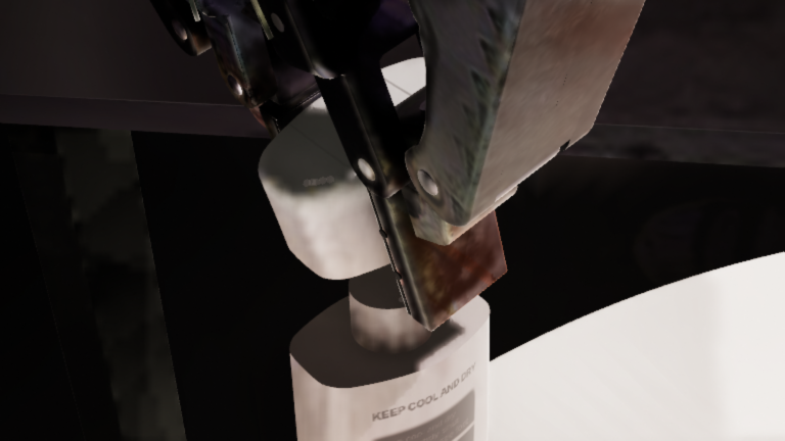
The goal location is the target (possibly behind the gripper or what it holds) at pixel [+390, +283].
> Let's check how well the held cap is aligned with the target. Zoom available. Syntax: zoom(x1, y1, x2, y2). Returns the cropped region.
zoom(220, 80, 540, 400)
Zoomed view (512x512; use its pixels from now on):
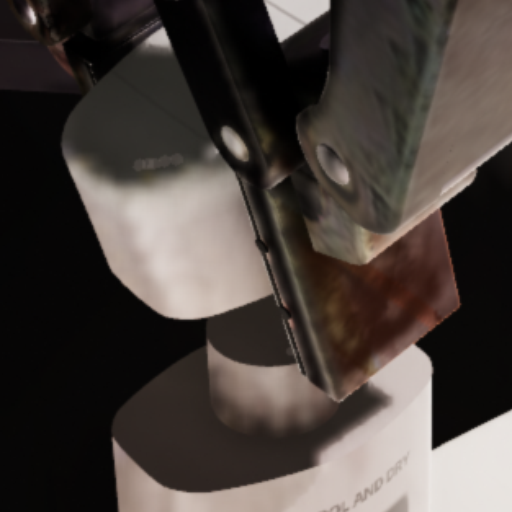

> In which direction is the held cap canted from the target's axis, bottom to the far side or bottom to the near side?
Far side

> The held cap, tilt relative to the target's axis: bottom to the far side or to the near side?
Far side

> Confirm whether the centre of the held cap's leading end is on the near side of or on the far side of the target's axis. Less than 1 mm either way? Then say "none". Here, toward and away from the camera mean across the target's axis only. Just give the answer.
Far side

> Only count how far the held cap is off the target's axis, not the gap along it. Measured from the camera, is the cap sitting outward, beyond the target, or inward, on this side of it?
Outward

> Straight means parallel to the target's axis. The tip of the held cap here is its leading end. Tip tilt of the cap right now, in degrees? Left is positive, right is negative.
-11°

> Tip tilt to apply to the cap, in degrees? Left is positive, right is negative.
+11°

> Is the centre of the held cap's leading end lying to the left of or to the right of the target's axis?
Right

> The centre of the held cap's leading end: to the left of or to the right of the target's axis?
Right

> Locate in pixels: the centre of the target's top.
(273, 325)

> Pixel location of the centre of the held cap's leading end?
(277, 196)

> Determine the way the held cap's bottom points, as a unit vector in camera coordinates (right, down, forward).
[0.22, 0.72, 0.66]

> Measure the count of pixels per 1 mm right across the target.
7.6

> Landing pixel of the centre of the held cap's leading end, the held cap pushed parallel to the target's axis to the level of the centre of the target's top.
(281, 318)
